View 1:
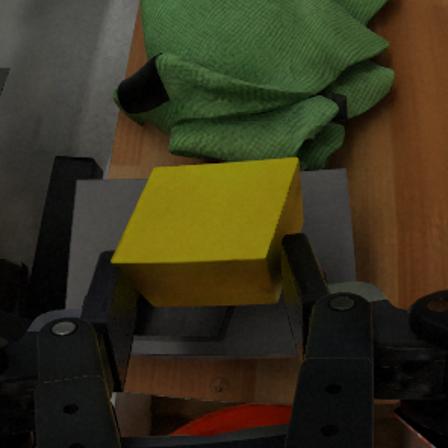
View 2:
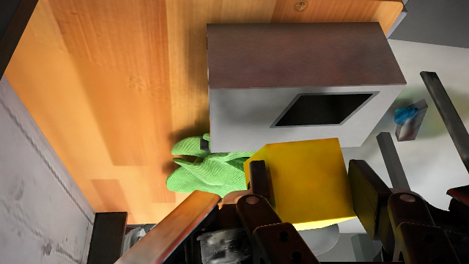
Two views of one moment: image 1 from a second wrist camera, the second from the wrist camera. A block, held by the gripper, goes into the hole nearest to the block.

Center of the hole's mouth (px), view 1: [173, 296]
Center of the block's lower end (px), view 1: [229, 264]
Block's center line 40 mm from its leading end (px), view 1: [204, 212]
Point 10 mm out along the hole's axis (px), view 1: [168, 291]
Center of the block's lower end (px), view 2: [288, 150]
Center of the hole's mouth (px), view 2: [321, 110]
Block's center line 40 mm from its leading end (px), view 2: [303, 224]
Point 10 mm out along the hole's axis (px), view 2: [325, 125]
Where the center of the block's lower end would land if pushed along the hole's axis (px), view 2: [282, 118]
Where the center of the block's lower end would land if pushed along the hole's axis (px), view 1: [235, 276]
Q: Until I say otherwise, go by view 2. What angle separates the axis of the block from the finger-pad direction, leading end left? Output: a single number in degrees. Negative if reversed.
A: +7
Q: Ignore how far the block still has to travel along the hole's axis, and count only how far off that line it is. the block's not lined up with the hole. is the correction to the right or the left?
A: to the right
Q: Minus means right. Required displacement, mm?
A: -23 mm
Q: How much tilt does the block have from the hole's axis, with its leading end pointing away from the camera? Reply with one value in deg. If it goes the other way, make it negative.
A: -8
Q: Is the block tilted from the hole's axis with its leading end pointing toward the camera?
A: Yes
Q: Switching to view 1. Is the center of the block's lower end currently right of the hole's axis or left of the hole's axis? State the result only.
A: Right
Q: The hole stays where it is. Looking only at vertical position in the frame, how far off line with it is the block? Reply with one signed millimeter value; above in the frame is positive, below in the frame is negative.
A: +7 mm
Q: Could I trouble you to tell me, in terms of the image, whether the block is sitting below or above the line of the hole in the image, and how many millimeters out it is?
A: Above, 7 mm
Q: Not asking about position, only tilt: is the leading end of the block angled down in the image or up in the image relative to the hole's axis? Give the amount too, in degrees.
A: Down, 8°
